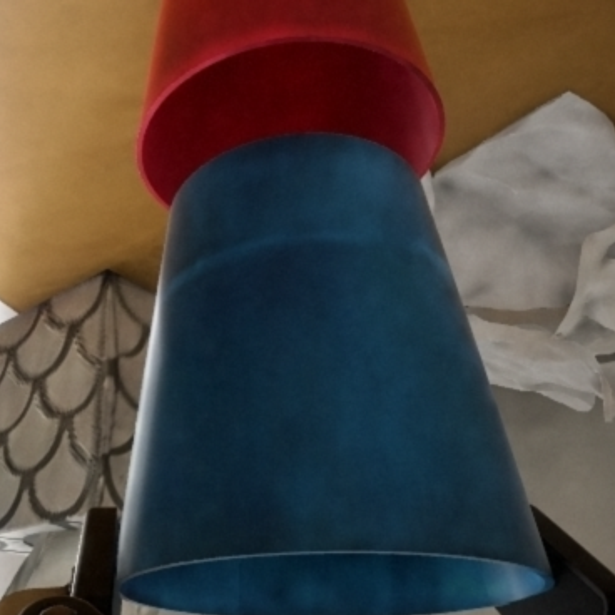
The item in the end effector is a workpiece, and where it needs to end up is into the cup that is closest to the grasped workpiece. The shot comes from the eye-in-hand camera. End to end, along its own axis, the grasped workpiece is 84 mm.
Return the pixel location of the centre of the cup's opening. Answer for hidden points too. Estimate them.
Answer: (286, 155)

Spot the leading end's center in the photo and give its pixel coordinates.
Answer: (293, 216)

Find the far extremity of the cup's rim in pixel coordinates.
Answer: (292, 235)

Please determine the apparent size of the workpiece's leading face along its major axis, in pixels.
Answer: 256 px

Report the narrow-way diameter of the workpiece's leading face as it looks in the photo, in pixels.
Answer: 148 px

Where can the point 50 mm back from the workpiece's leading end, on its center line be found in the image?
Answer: (308, 421)

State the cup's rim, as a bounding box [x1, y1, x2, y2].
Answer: [142, 41, 439, 236]

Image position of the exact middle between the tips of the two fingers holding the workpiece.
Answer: (297, 530)

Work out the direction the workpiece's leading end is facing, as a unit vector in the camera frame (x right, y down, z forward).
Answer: [0.02, -0.90, 0.43]

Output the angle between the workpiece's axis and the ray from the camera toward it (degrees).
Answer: 55°

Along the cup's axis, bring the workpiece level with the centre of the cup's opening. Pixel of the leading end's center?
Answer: (286, 124)

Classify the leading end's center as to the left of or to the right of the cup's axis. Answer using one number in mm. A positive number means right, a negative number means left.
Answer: 0.6

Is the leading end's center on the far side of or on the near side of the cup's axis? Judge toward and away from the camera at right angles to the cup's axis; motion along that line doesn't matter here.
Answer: near side

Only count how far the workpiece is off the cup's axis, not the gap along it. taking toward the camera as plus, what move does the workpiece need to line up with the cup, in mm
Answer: -11.5 mm

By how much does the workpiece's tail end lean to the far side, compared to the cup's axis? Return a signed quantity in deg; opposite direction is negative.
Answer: -1

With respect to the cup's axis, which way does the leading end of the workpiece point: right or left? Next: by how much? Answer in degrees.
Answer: 0°

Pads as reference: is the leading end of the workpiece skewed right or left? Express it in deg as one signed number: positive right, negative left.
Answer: 1
